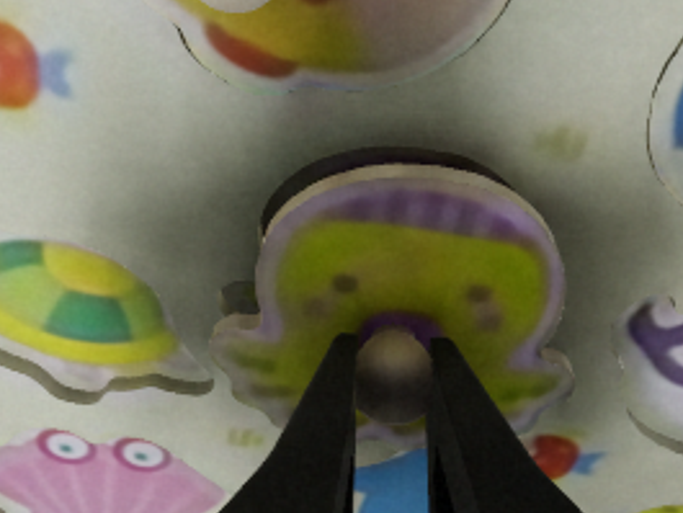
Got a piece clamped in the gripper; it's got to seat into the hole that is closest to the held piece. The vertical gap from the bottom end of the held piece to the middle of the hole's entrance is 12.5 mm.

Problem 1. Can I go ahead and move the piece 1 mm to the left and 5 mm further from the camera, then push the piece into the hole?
No. Tilt the piece's back end 3° further from the camera, pivoting on its leading end. Then make that move, and push it straight in.
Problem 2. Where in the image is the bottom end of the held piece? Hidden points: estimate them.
x=397, y=324
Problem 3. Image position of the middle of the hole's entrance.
x=389, y=291
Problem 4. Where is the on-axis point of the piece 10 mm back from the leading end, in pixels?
x=399, y=372
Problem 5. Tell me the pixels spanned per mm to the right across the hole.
5.5
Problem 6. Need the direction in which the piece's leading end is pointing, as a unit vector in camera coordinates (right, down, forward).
[0.04, -0.47, 0.88]
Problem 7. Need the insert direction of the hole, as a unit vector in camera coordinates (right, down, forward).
[0.02, -0.52, 0.85]
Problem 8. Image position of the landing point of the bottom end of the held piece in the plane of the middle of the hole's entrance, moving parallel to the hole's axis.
x=394, y=270
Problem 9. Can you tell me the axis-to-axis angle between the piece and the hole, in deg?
3
